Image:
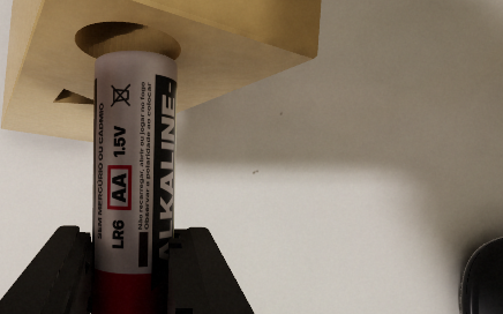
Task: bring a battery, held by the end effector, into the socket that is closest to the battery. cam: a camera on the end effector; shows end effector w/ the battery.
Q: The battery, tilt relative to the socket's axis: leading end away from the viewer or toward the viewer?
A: toward

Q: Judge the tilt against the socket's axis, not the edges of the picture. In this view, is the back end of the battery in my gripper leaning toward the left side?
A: No

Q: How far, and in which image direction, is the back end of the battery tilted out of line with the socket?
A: 4° to the right

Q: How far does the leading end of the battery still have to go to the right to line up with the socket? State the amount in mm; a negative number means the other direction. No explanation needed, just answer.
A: -1.5

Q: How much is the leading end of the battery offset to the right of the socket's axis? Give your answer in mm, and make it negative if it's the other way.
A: 1.5
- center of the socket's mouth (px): (128, 47)
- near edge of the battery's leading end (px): (138, 47)
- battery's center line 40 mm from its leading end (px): (132, 295)
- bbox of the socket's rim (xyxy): [74, 21, 181, 67]
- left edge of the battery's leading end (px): (94, 60)
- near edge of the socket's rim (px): (129, 22)
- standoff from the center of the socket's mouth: 2.4 mm
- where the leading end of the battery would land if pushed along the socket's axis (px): (137, 48)
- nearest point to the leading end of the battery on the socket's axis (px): (127, 61)
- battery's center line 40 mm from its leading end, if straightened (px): (116, 298)
